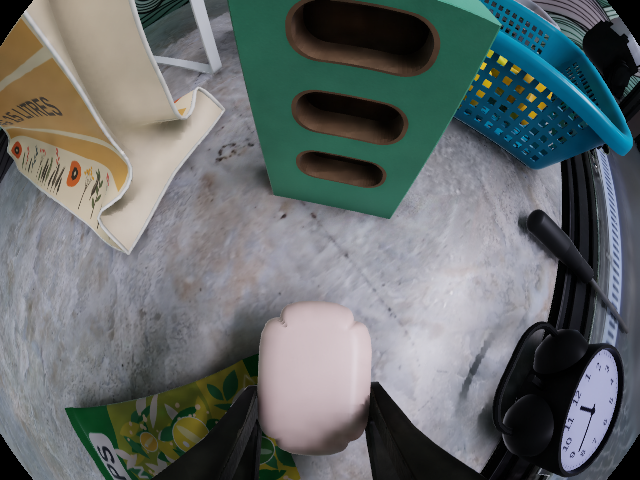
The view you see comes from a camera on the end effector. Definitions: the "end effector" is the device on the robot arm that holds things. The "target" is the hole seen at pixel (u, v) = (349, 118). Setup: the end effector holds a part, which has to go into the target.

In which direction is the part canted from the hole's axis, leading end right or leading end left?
Left
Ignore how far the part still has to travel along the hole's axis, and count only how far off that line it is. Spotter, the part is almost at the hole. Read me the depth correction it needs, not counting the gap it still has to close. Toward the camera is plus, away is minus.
+28.9 mm
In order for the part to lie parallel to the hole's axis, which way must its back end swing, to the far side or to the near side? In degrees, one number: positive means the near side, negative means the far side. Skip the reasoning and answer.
-1
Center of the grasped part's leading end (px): [317, 301]
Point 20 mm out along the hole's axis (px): [340, 156]
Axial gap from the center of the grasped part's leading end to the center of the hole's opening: 65.3 mm
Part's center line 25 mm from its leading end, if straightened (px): [302, 364]
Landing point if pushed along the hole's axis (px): [346, 163]
